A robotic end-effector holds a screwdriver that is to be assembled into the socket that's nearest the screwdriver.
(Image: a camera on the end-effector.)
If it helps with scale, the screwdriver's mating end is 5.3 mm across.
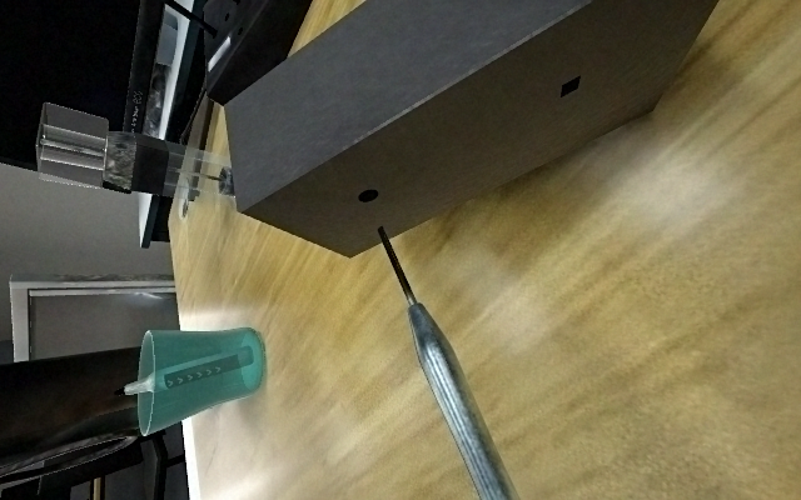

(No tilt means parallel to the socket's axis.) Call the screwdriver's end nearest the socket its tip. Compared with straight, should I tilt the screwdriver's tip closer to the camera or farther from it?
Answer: Closer to the camera.

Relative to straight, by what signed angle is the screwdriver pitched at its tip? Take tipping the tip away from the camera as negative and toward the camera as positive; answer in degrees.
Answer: -12°

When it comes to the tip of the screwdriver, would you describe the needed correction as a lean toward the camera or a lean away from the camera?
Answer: Toward

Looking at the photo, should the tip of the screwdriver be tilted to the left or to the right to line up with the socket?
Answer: To the right.

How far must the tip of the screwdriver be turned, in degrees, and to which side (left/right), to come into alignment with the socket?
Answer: 4 degrees, right
